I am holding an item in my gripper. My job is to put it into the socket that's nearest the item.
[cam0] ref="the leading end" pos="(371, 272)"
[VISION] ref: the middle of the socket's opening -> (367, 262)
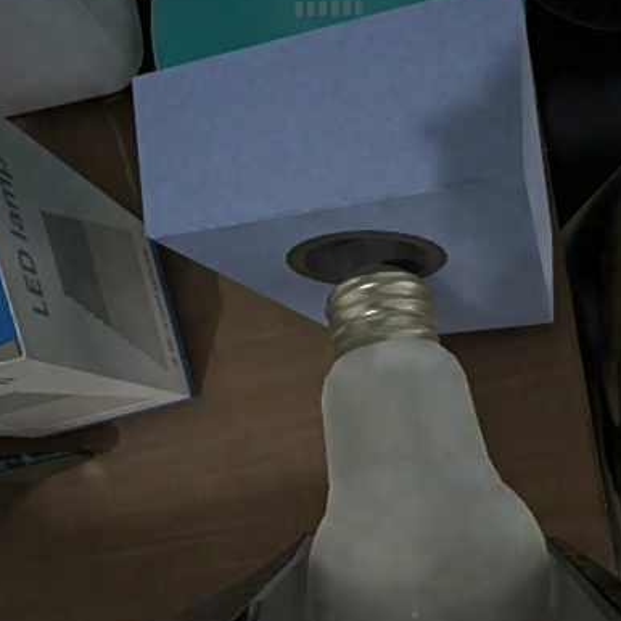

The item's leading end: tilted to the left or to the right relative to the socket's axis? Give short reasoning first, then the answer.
Leading end at (371, 272)
50 mm back along its center line: (409, 474)
If it were straight, that would be at (381, 478)
The difference has a component of 27.1 px to the right
At about 4.07 px/mm, that's 27.1 / 4.07 = 6.7 mm
Its tail end leans asin(6.7 / 50) = 8° that way, so its leading end points to the left
Answer: Left
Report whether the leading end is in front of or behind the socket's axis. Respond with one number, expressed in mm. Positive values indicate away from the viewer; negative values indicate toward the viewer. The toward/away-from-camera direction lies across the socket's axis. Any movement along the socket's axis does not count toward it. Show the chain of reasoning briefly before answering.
Leading end at (371, 272), socket at (367, 262)
Gap along the axis ≈ 1.8 mm
Pushed straight in, it lands at (371, 264)
Its miss has a component of 2.3 px away from the viewer
Scale that way ≈ 1.43 px/mm
Offset = 2.3 / 1.43 = 1.6 mm
Answer: +1.6
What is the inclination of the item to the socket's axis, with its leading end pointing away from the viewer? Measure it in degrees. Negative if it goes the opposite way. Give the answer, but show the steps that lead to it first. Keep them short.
If it were straight, the item would be seen about 72° from end-on
It's seen about 65° from end-on
Its tail end leans 72 - 65 = 7° toward the viewer, so its leading end points away from the viewer
Answer: +7
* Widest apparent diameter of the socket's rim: 129 px
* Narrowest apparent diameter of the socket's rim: 45 px
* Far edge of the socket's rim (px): (368, 282)
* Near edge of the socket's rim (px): (366, 237)
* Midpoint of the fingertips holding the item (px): (428, 532)
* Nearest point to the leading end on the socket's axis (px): (368, 270)
